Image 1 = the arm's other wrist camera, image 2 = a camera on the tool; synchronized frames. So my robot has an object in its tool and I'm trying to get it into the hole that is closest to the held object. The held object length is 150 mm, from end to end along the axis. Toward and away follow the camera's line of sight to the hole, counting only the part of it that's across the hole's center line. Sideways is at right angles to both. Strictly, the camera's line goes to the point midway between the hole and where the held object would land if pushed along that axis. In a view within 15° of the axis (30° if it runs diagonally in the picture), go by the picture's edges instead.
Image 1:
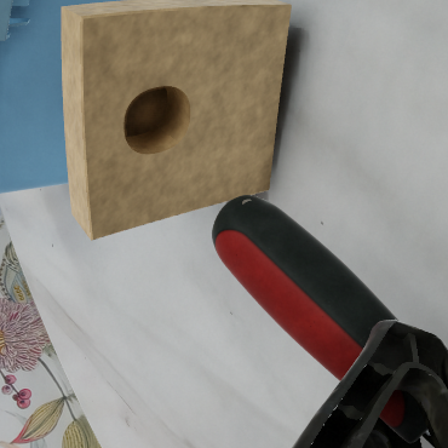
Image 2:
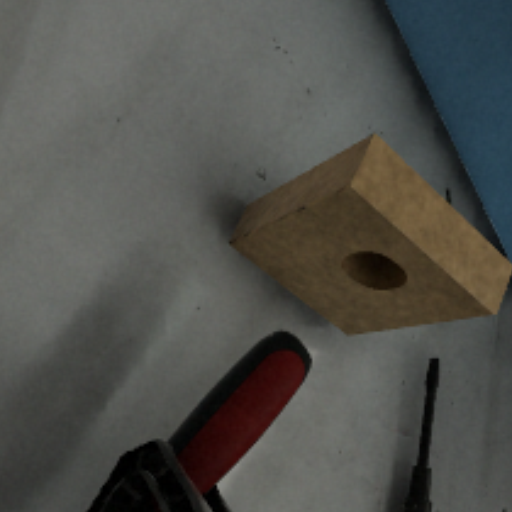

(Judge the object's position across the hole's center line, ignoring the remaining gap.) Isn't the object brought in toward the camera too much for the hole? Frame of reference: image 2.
Yes
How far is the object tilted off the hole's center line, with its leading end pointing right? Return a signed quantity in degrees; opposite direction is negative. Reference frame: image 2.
16
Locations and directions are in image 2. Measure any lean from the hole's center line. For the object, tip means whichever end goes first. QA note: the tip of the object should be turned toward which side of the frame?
Left
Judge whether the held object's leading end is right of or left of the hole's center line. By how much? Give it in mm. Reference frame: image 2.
left, 12.0 mm
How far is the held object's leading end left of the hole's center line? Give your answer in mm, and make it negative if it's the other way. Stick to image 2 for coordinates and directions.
12.0
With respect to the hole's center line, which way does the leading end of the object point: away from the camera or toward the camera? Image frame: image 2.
away
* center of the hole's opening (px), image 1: (158, 120)
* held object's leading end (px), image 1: (228, 212)
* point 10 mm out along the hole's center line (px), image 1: (174, 132)
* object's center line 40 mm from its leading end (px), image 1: (342, 328)
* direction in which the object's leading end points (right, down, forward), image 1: [-0.69, -0.66, 0.29]
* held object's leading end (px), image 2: (297, 342)
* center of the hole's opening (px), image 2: (373, 271)
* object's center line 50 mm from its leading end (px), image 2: (180, 469)
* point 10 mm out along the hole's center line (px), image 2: (361, 298)
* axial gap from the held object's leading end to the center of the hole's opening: 33.6 mm
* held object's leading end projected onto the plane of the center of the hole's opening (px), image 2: (339, 250)
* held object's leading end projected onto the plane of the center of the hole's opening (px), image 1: (165, 160)
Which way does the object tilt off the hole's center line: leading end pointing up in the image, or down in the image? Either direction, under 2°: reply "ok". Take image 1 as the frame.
up
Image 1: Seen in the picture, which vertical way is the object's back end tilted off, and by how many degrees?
Down, 6°
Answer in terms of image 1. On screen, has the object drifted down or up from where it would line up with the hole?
Down
